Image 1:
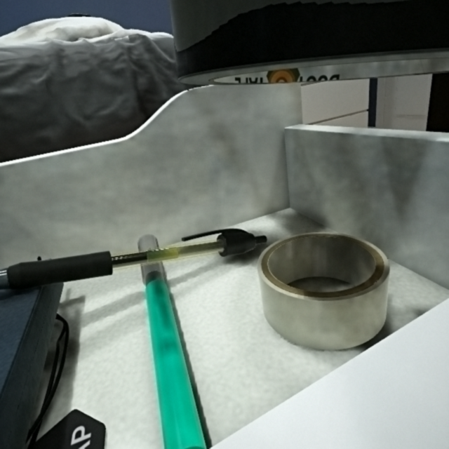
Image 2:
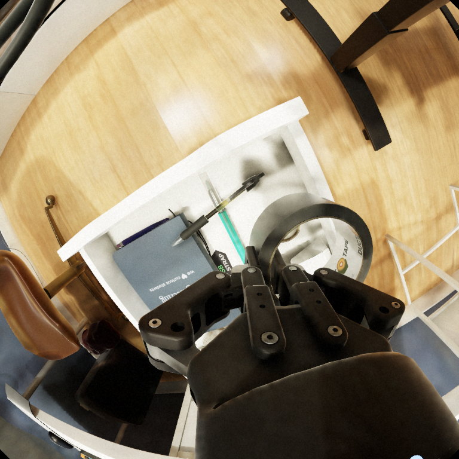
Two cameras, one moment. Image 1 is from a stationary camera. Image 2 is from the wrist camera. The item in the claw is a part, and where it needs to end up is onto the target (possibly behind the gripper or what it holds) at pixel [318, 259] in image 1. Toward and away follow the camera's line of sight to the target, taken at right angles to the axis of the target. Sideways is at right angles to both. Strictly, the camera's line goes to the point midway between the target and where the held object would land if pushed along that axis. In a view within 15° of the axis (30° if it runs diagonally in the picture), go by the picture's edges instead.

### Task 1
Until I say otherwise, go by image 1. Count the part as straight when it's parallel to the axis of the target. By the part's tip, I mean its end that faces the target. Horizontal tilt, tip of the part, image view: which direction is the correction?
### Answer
Right
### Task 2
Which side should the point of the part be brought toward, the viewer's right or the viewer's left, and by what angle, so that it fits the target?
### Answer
The viewer's right, 5.8°
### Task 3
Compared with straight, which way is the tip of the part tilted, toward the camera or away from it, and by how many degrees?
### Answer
Toward the camera, 2.5°
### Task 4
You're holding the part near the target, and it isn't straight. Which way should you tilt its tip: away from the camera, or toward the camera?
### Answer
away
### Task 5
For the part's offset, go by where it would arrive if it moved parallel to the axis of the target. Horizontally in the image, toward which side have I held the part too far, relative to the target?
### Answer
The right.
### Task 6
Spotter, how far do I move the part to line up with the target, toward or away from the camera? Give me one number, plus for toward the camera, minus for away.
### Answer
+3.5 mm
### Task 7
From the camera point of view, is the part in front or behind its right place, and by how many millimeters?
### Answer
Behind, 3.5 mm
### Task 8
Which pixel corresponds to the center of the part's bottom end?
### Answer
(339, 77)
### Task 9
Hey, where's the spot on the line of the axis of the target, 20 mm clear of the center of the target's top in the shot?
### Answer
(316, 212)
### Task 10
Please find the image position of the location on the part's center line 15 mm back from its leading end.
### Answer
(345, 18)
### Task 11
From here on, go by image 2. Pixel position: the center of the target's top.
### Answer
(282, 224)
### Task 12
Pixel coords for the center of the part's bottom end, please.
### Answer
(300, 243)
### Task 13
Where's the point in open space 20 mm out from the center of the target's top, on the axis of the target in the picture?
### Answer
(284, 230)
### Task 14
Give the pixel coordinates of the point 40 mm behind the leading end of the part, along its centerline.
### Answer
(315, 262)
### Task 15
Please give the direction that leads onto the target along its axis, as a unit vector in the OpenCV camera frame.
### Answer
[0.09, -0.34, 0.94]
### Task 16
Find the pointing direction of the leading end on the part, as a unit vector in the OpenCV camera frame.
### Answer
[-0.02, -0.31, 0.95]
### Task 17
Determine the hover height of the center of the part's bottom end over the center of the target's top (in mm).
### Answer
62.6 mm
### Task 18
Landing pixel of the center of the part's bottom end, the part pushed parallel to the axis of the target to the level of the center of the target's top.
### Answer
(289, 222)
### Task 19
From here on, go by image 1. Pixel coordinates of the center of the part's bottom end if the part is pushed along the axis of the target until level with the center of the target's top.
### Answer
(340, 254)
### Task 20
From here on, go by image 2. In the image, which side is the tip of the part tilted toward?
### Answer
Left
